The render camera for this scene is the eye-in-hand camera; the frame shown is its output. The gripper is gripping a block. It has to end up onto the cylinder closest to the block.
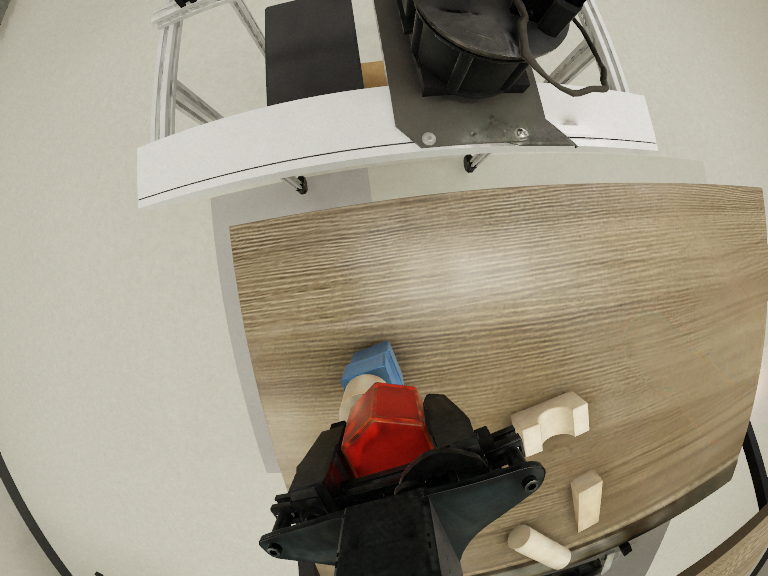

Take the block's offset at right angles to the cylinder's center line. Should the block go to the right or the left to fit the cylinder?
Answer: It should go to the left.
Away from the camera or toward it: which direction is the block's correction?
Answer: Away from the camera.
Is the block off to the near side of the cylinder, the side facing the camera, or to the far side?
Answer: near
